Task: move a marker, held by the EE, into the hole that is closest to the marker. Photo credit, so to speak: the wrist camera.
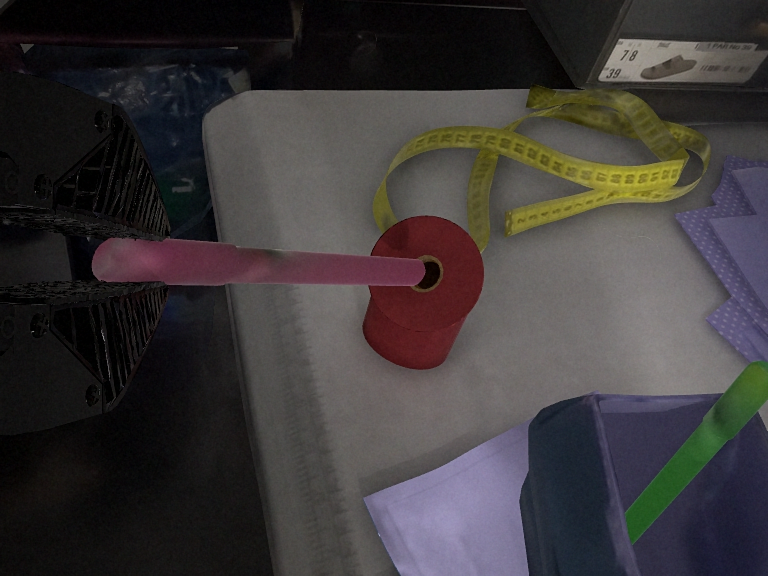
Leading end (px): [418, 272]
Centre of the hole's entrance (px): [425, 273]
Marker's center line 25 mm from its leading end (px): [382, 270]
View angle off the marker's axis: 34°
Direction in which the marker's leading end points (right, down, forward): [0.60, 0.01, 0.80]
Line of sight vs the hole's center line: 3°
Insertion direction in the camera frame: [0.11, 0.00, 0.99]
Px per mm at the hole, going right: 2.3
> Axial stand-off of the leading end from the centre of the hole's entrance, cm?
Can't tell exactly when looking along the axis: probably 0 to 2.7 cm. A look from the side would settle it.
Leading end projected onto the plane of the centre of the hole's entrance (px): [420, 273]
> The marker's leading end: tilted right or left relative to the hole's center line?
Right
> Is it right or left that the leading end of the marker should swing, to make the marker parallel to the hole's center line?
Left
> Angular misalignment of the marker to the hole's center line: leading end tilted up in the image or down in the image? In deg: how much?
Down, 1°
